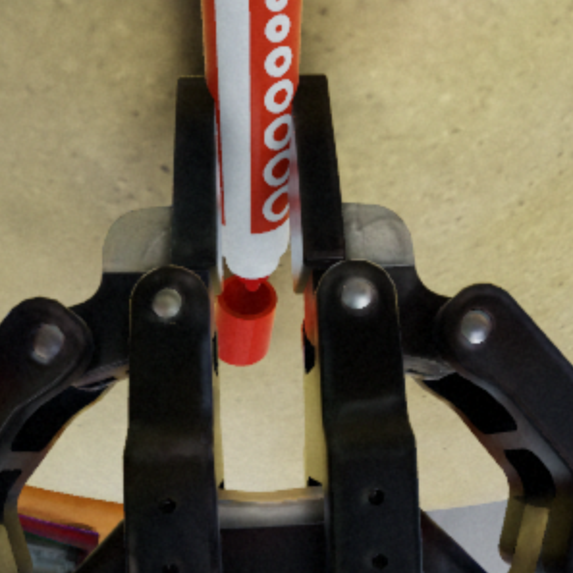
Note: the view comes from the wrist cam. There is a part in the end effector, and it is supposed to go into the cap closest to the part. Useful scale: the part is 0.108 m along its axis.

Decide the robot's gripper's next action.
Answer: Tilt the part's back end 6° right, pivoting on its leading end. Move the part 6.9 mm farther from the camera. Then slide it straight in.
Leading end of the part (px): (252, 286)
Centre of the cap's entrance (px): (247, 295)
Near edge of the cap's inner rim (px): (244, 315)
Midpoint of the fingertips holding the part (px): (251, 99)
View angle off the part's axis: 40°
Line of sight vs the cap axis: 38°
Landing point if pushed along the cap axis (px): (247, 316)
